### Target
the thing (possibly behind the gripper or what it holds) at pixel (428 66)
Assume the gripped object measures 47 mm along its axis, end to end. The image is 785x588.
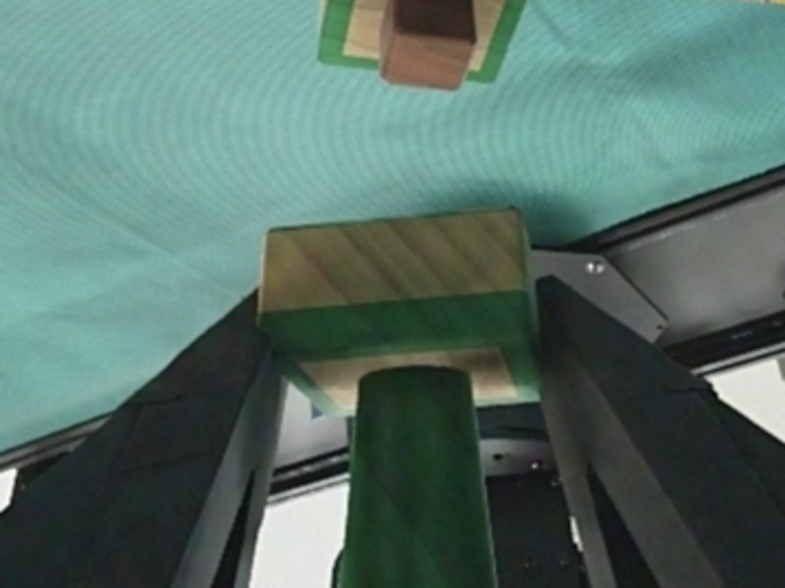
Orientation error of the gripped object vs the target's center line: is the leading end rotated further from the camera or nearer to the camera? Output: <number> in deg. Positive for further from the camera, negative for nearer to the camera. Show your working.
If it were straight, the gripped object would be seen about 58° from end-on
It's seen about 69° from end-on
Its rear end leans 69 - 58 = 11° further from the camera, so its leading end points nearer to the camera
Answer: -11
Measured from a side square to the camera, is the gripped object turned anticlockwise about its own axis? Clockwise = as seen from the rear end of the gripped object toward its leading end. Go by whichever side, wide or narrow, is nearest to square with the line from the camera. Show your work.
Across its leading end, its midline runs from [296, 270] to [532, 249]
Square to the camera, that would run from [292, 262] to [532, 256]
So it's rolled about 10° anticlockwise
Answer: Yes
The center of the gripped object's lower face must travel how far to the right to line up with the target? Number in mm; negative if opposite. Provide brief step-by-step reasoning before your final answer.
Leading end at [413, 259], target at [428, 66]
Gap along the axis ≈ 34.2 mm
Pushed straight on, it lands at [408, 67]
Its miss has a component of 20.2 px to the left
Scale that way ≈ 6.51 px/mm
Offset = 20.2 / 6.51 = 3.1 mm
Answer: 3.1
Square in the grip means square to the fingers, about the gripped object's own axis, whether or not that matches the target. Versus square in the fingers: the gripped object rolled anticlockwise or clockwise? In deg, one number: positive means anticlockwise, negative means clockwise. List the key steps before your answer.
Across its leading end, its midline runs from [296, 270] to [532, 249]
Square in the fingers, that would run from [292, 260] to [531, 258]
So it's rolled about 13° anticlockwise
Answer: 13
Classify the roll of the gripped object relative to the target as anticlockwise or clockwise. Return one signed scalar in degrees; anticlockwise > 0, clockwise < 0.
21
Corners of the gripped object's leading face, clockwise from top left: [260, 224], [521, 200], [541, 288], [325, 307]
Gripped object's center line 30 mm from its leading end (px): [416, 504]
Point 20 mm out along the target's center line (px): [433, 171]
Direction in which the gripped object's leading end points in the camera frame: [-0.05, -0.85, 0.52]
